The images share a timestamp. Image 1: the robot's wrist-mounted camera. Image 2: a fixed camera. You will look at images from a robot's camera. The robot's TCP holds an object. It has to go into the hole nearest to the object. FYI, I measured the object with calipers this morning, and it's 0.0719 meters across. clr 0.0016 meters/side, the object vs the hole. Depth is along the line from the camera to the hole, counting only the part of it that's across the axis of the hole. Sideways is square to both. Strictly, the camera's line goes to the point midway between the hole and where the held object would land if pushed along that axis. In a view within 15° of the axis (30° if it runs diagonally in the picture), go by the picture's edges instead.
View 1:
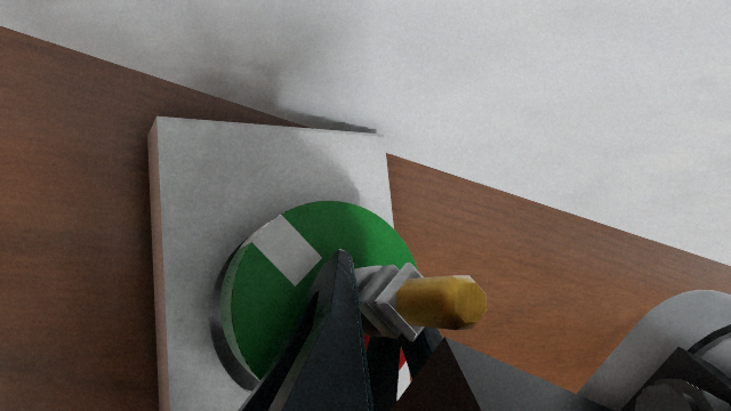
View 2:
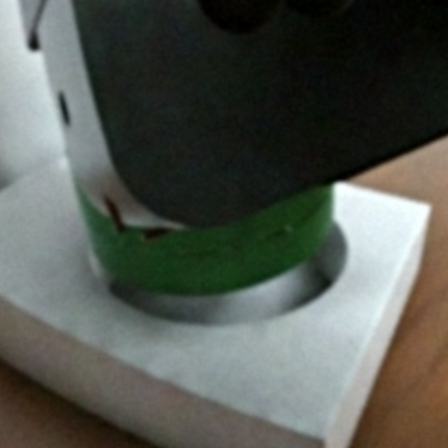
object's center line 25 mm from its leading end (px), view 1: (332, 299)
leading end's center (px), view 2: (209, 207)
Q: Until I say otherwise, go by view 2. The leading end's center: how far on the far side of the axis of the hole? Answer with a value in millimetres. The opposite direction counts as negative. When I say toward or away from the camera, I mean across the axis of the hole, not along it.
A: 3.1
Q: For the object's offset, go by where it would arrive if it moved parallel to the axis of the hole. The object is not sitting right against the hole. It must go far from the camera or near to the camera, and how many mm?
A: Near to the camera, by 3.1 mm.
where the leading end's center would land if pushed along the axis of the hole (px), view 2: (209, 232)
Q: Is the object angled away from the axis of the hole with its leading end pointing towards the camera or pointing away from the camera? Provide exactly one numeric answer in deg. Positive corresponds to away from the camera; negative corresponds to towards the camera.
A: 5
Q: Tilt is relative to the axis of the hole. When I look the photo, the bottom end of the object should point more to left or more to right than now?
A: left
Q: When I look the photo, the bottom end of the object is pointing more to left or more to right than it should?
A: right
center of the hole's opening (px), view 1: (301, 308)
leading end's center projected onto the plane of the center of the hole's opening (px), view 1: (303, 299)
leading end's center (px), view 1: (311, 299)
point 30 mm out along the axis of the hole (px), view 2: (219, 139)
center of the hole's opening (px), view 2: (218, 238)
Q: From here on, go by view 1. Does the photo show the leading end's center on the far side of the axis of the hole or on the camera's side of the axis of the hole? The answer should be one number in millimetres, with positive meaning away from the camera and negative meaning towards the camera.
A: 0.5
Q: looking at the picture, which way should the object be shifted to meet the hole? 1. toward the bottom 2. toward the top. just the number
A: 1
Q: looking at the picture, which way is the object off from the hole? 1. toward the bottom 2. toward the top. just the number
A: 2
